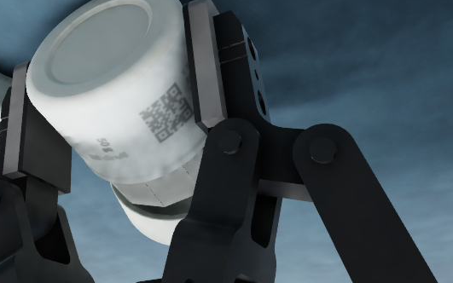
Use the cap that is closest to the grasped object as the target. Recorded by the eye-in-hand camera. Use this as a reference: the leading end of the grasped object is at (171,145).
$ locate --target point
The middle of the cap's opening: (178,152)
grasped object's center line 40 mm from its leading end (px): (112,61)
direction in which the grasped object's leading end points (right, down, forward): [0.44, 0.64, 0.63]
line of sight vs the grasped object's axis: 46°
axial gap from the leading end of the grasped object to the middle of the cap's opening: 6.7 mm
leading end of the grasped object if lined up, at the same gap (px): (173,140)
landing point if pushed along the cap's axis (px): (177,157)
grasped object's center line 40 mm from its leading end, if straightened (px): (132,62)
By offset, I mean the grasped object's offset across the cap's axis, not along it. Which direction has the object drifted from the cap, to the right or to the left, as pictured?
It has drifted to the left.
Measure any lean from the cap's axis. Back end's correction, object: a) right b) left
a
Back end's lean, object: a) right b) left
b
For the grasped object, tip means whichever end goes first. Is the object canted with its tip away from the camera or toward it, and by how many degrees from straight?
Tip toward the camera, 7°
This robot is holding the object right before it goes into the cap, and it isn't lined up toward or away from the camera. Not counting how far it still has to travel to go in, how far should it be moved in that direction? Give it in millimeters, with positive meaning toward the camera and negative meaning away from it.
-1.7 mm
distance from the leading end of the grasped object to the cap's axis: 2.0 mm
